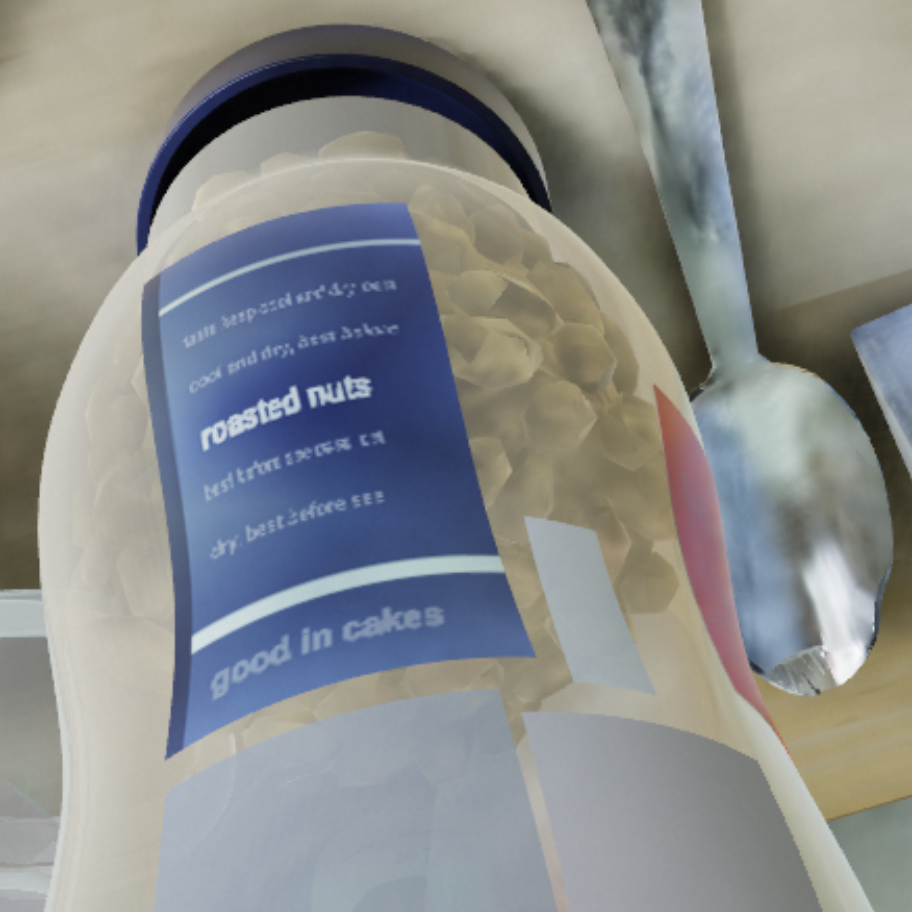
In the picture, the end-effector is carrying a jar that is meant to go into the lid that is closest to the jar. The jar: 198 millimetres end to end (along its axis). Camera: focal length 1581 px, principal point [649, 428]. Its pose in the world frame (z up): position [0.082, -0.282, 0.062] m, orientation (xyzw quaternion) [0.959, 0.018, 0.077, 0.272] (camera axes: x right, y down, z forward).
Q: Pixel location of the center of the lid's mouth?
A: [351, 255]
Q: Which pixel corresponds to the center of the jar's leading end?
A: [349, 274]
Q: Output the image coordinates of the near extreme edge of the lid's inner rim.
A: [359, 67]
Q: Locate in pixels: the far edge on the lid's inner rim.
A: [343, 422]
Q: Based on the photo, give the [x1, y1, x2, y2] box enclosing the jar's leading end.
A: [146, 95, 542, 427]
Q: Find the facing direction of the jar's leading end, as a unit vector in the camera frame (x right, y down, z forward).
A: [-0.24, -0.61, 0.75]
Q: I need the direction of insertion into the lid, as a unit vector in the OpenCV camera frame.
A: [-0.14, -0.53, 0.84]
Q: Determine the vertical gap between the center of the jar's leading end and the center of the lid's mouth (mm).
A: 7
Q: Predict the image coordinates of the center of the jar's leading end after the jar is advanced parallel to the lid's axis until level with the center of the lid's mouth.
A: [350, 254]
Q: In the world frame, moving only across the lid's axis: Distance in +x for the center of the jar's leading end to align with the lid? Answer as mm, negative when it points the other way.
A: 0
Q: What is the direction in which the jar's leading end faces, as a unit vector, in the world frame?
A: [-0.11, 0.11, -0.99]
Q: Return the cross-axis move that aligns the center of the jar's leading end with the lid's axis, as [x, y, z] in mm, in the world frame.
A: [0.1, -0.2, 0.0]
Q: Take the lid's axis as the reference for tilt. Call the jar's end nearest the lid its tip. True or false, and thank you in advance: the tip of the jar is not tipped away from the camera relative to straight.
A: True
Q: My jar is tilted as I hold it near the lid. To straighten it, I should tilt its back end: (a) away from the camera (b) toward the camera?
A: b
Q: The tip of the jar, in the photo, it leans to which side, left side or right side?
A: left
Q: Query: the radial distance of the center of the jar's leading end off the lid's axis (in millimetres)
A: 0
